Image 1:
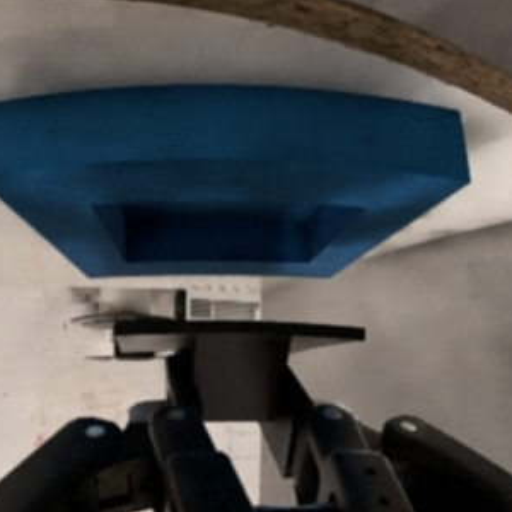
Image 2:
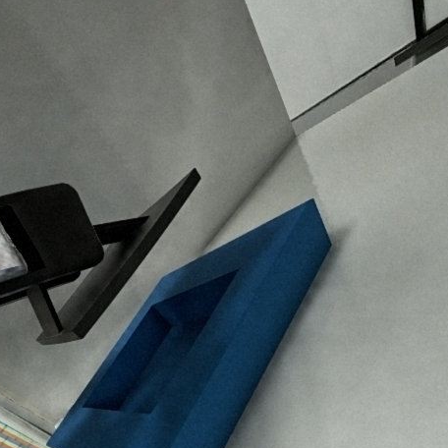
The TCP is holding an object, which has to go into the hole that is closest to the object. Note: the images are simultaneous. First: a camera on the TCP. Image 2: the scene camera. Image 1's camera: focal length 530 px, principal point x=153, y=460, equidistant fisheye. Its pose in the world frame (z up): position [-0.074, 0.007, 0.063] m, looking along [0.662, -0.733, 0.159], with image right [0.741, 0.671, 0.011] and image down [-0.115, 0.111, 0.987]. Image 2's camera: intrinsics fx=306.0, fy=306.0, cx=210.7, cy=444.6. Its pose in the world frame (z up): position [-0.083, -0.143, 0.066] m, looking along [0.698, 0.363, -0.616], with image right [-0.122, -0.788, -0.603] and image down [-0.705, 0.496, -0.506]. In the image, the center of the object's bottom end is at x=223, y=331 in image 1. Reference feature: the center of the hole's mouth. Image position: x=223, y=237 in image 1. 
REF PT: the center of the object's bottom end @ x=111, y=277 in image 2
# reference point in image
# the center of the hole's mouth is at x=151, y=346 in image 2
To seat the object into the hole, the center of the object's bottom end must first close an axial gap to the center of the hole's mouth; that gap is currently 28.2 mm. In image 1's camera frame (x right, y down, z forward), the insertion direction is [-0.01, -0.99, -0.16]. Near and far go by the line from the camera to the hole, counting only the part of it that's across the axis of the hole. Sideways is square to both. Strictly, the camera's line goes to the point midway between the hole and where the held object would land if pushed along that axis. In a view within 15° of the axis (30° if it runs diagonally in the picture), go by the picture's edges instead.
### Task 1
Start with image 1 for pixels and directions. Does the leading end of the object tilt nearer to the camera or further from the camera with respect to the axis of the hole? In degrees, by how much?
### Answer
further, 1 deg
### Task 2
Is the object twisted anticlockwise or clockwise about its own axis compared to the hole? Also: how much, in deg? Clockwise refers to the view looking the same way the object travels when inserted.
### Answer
clockwise, 6 deg
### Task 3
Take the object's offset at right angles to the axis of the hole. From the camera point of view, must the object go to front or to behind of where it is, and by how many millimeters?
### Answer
To front, 9.3 mm
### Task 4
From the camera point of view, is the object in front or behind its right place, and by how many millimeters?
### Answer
Behind, 9.3 mm
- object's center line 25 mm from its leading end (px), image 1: x=224, y=410
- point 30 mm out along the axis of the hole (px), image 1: x=225, y=334
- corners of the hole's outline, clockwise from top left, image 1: x=89, y=204, x=367, y=208, x=308, y=263, x=125, y=262
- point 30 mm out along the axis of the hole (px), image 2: x=95, y=290
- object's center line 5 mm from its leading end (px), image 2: x=101, y=266
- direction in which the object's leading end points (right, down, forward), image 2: [0.61, 0.49, 0.62]
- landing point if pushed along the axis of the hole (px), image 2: x=161, y=330
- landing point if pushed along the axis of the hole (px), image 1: x=222, y=244
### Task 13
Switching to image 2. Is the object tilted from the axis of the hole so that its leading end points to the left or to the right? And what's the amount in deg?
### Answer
right, 1 deg
